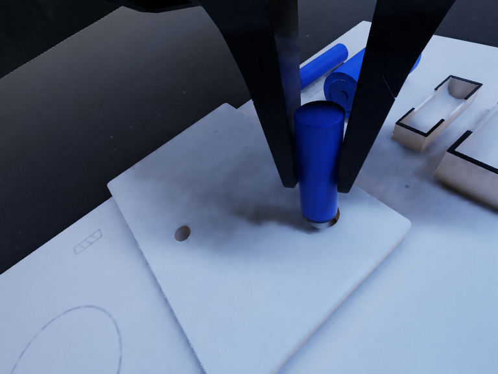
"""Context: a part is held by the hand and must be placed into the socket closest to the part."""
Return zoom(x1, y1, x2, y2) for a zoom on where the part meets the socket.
zoom(220, 100, 430, 310)
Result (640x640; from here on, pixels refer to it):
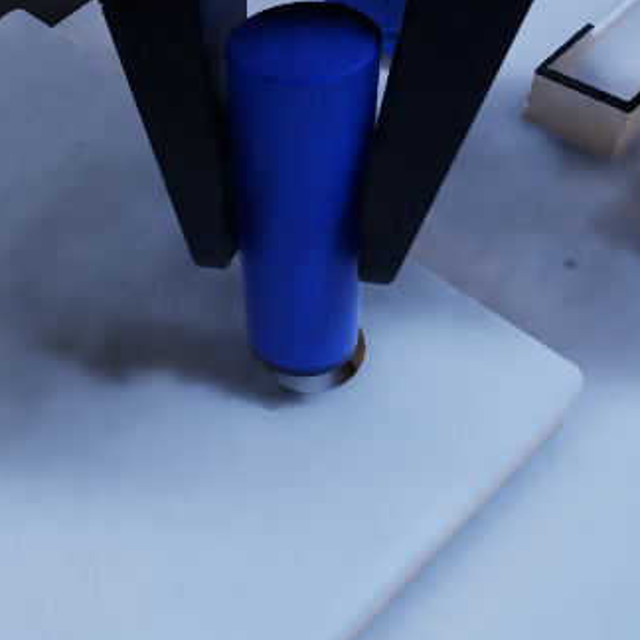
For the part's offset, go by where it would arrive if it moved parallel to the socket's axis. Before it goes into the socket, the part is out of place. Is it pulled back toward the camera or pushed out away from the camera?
Pulled back
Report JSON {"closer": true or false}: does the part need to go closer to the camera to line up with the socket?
{"closer": false}
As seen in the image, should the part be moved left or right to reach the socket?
Right
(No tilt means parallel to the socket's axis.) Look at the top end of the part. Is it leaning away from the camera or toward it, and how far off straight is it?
Away from the camera, 8 degrees
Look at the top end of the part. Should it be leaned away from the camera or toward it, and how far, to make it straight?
Toward the camera, 8 degrees
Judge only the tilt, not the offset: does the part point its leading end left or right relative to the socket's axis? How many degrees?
2° left
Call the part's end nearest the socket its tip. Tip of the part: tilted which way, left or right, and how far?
2° to the left
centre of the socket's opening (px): (309, 344)
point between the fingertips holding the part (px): (307, 264)
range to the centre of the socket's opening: 13.2 cm
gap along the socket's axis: 8.7 mm
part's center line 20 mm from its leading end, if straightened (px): (297, 256)
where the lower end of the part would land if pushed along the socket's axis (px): (301, 363)
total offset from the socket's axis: 3.6 mm
